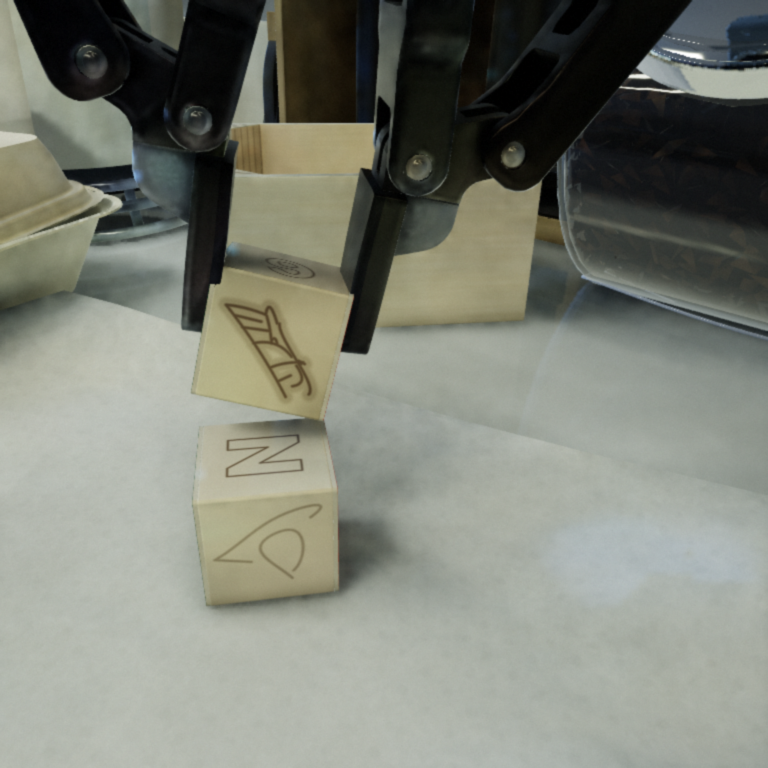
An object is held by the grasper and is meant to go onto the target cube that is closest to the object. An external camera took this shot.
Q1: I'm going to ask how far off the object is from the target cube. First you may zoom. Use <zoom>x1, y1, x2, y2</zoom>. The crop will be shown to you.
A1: <zoom>90, 230, 480, 620</zoom>
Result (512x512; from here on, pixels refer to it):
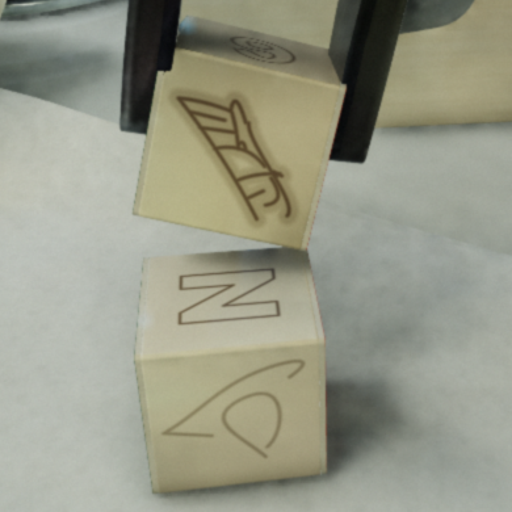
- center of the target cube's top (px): (228, 295)
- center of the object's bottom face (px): (228, 203)
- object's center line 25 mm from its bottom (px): (256, 73)
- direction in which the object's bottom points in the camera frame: [-0.25, 0.91, 0.33]
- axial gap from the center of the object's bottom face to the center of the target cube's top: 7.5 mm
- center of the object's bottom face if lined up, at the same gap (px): (225, 257)
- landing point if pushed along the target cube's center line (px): (231, 238)
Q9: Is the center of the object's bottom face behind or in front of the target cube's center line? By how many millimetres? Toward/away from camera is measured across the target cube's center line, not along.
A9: behind, 18.5 mm
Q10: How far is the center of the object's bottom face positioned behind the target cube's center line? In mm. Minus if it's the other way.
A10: +18.5
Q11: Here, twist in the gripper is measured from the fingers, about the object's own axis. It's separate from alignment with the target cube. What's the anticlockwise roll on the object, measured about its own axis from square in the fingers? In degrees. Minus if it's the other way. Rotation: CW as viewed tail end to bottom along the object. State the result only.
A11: -6
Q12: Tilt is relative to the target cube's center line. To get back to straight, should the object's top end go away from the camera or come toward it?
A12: Toward
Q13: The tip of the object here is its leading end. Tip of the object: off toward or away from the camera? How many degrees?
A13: Toward, 6°
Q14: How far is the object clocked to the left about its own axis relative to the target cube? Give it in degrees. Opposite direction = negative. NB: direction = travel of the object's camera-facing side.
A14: +8
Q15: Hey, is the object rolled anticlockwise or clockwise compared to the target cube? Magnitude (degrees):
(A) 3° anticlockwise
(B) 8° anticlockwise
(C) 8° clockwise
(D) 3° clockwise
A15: C
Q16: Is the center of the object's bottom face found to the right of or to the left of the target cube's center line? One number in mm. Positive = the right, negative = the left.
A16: +1.1
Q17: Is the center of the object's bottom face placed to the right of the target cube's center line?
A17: yes
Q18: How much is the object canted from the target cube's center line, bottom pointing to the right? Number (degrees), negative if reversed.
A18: -15
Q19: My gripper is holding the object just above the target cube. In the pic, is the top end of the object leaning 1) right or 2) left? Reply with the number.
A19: 1
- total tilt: 16°
